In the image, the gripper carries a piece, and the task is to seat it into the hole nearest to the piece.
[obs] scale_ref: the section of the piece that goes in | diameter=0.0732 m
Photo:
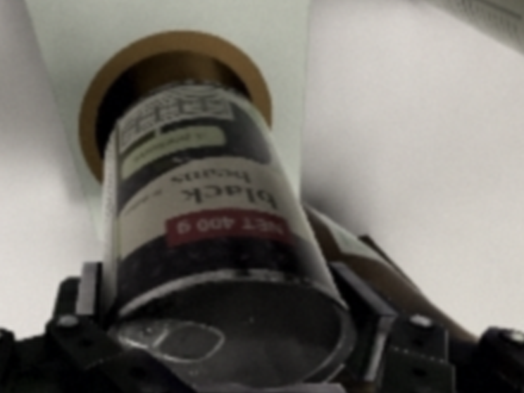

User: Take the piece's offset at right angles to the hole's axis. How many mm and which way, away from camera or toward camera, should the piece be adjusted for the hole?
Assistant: 4.0 mm toward the camera.

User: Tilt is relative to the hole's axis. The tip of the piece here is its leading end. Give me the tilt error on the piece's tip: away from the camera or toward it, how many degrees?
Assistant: Toward the camera, 5°

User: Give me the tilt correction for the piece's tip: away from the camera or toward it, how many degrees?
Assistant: Away from the camera, 5°

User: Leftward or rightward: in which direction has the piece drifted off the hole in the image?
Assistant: Rightward
